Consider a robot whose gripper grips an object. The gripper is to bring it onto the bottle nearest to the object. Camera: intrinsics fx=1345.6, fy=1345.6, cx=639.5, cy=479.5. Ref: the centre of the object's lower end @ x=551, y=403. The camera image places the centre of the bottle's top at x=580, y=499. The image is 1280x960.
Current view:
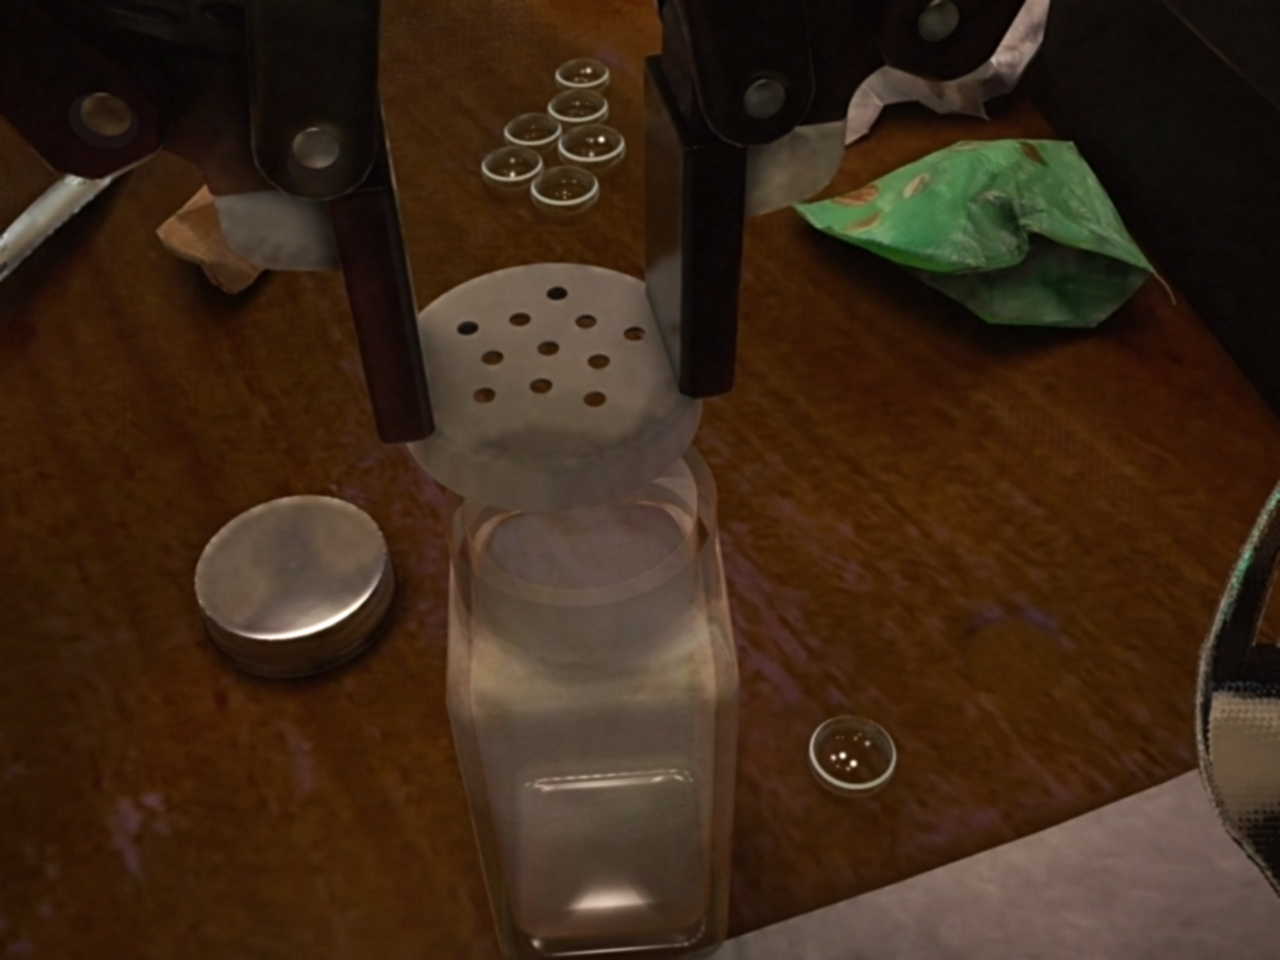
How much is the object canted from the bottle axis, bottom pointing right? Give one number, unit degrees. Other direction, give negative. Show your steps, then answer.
Bottom at x=551, y=403
10 mm back along its center line: x=547, y=346
If it were straight, that would be at x=546, y=346
The difference has a component of 0.8 px right
At about 7.76 px/mm, that's 0.8 / 7.76 = 0.1 mm
Its top leans asin(0.1 / 10) = 1° that way, so its bottom points left
Answer: -1
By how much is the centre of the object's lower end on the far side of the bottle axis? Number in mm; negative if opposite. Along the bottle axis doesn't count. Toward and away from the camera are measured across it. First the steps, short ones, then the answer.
Bottom at x=551, y=403, bottle at x=580, y=499
Gap along the axis ≈ 11.4 mm
Pushed straight on, it lands at x=557, y=463
Its miss has a component of 37.6 px to the far side
Scale that way ≈ 5.16 px/mm
Offset = 37.6 / 5.16 = 7.3 mm
Answer: 7.3
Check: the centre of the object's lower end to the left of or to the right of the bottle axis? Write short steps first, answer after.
Bottom at x=551, y=403, bottle at x=580, y=499
Gap along the axis ≈ 11.4 mm
Pushed straight on, it lands at x=557, y=463
Its miss has a component of 19.8 px left
Scale that way ≈ 7.22 px/mm
Offset = 19.8 / 7.22 = 2.7 mm
Answer: Left
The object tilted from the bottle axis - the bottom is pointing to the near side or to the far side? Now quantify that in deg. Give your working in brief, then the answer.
If it were straight, the object would be seen about 48° from end-on
It's seen about 48° from end-on
Its top leans 48 - 48 = 0°
Answer: 0°
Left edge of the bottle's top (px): x=441, y=511
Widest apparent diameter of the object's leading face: 301 px
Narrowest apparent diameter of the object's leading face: 202 px
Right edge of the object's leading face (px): x=700, y=392
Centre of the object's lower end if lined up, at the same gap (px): x=575, y=439
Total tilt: 1°
